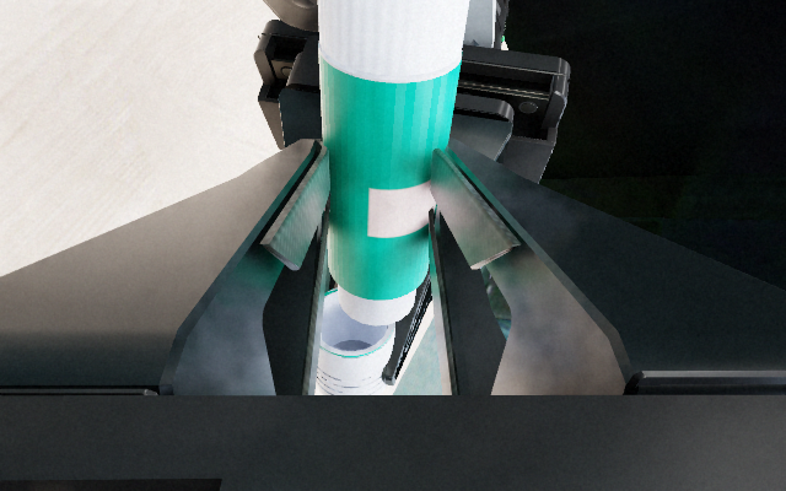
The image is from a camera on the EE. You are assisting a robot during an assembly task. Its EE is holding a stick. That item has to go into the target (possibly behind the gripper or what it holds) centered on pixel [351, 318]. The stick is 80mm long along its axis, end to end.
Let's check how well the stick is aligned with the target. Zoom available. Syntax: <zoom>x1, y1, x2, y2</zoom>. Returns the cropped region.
<zoom>170, 0, 620, 450</zoom>
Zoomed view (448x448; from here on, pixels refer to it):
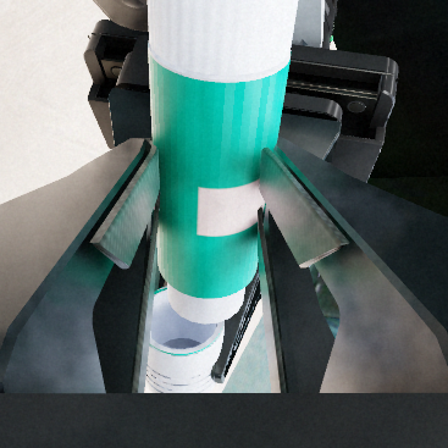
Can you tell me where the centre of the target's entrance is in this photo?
(181, 316)
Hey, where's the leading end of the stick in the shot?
(205, 292)
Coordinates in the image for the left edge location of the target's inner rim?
(143, 316)
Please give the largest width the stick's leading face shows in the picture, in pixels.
76 px
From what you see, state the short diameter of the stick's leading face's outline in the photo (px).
59 px
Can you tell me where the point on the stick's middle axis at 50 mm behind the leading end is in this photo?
(215, 126)
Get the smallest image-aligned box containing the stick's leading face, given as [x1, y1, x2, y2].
[167, 264, 243, 323]
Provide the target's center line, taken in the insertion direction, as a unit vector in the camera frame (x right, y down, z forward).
[-0.05, 0.68, 0.73]
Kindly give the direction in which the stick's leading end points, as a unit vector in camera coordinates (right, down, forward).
[-0.06, 0.70, 0.72]
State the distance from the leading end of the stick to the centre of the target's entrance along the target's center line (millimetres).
15 mm
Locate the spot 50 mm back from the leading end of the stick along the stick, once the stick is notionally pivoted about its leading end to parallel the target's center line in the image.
(213, 129)
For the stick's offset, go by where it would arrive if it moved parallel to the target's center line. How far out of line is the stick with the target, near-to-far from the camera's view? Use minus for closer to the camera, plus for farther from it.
-3 mm
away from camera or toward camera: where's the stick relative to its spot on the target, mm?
toward camera, 3 mm
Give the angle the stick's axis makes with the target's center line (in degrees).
1°
